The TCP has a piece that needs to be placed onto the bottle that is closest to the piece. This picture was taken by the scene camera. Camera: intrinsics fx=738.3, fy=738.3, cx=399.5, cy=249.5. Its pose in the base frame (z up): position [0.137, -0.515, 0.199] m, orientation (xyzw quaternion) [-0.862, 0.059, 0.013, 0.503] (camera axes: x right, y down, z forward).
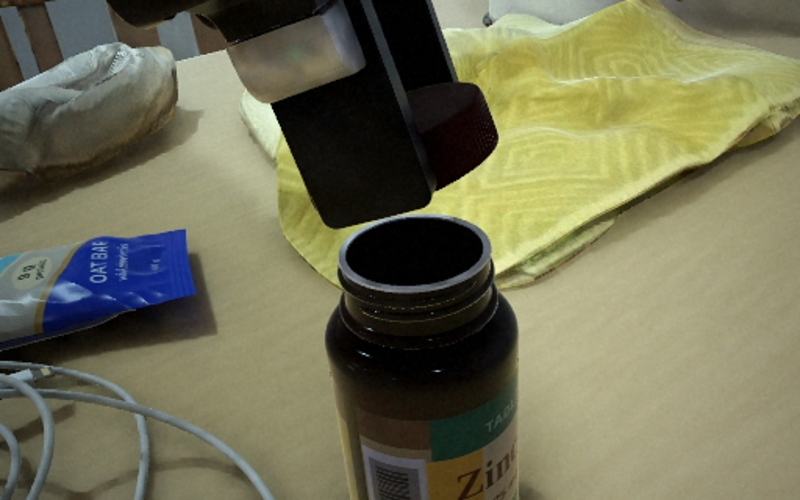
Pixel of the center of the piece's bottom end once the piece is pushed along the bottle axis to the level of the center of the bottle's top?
[411, 256]
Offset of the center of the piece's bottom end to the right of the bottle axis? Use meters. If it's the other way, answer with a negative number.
-0.001
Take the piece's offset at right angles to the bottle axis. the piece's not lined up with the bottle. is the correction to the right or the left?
to the right
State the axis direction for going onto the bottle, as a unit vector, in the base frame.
[0.00, 0.00, -1.00]
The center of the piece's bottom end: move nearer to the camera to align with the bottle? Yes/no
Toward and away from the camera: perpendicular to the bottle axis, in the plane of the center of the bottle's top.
no
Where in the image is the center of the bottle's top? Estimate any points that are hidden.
[414, 248]
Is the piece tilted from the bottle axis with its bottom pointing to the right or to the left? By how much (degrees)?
16° right
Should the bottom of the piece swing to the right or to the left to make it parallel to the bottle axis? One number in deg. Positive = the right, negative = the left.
-16
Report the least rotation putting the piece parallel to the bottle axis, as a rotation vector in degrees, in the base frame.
[6, 15, 0]
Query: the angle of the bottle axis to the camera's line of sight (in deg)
60
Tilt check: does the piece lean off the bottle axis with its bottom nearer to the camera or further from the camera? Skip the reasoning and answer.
nearer
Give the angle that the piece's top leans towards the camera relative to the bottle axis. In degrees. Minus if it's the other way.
-5
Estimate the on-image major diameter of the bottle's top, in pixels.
155
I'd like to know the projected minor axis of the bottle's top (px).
76
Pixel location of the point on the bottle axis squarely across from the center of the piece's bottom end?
[407, 161]
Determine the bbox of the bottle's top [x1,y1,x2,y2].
[337, 213, 491, 290]
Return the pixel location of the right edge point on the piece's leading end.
[498, 134]
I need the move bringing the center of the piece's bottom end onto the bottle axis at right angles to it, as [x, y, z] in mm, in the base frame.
[0.9, 3.6, 0.0]
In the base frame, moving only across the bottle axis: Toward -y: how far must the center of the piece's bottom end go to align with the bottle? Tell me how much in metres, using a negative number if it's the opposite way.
-0.004
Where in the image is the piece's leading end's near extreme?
[404, 204]
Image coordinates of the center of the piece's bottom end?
[404, 168]
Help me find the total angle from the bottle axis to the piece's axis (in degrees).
16
